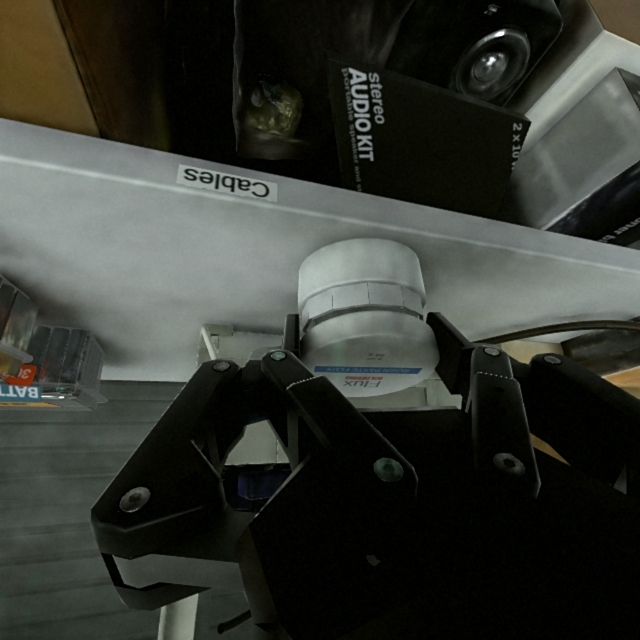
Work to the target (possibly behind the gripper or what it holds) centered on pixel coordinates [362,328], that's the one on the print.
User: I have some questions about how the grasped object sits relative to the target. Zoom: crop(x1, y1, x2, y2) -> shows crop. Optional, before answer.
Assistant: crop(240, 240, 450, 450)
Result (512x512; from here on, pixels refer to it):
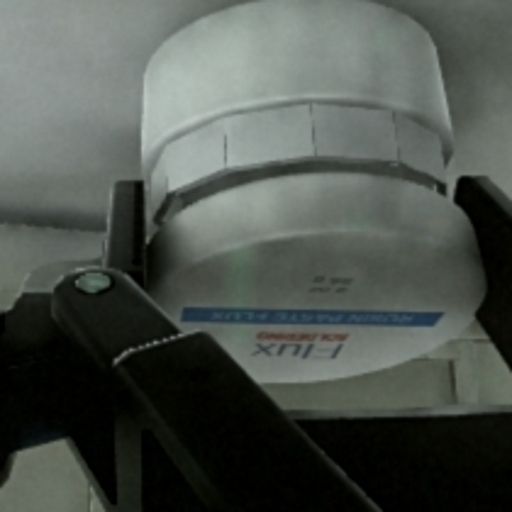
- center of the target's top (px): (299, 215)
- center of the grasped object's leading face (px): (303, 262)
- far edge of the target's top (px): (302, 257)
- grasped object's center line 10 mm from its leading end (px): (309, 309)
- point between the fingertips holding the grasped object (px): (295, 210)
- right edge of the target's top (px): (450, 204)
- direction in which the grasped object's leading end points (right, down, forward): [-0.04, -0.83, 0.55]
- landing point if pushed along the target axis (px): (300, 219)

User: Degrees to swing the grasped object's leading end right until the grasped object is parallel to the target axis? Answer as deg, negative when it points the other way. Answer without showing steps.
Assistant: 2

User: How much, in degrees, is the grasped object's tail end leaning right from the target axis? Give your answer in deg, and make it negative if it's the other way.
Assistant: 2

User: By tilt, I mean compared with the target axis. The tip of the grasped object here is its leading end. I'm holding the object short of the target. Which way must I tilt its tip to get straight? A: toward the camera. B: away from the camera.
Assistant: A

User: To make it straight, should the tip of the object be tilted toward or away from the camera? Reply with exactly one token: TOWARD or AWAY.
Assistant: TOWARD

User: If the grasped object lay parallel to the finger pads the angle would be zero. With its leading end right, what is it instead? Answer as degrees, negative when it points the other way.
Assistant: 0
